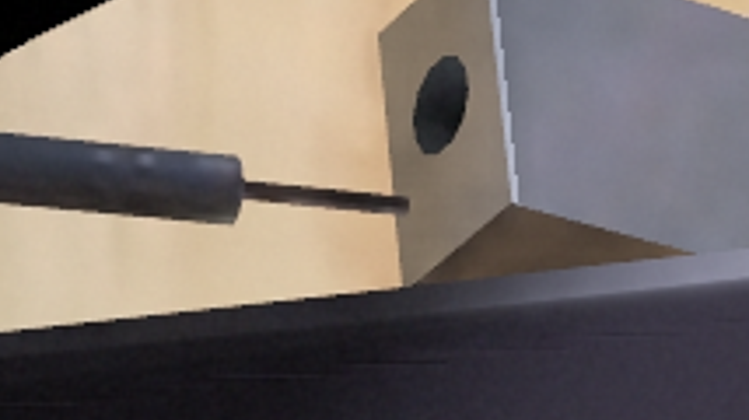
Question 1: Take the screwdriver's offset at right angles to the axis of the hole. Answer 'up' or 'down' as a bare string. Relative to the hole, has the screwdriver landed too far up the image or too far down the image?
down
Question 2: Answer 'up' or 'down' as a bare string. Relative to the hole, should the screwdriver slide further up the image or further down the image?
up
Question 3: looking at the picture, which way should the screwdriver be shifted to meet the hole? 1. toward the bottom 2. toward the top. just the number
2
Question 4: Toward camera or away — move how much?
2 mm away from the camera.
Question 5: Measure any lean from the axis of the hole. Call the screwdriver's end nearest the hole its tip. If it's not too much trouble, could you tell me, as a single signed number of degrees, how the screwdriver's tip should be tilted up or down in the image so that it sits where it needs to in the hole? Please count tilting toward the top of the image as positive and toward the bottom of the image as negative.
-9.1°
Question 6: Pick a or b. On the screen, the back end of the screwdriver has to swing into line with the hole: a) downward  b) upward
b
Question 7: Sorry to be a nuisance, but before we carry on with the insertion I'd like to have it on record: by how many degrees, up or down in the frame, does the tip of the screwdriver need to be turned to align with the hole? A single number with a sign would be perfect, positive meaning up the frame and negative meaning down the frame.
-9.1°
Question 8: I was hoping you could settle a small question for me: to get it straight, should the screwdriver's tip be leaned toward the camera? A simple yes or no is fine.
No
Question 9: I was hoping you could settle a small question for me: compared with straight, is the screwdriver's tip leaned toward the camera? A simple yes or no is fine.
Yes
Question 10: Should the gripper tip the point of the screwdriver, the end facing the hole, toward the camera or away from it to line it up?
Away from it
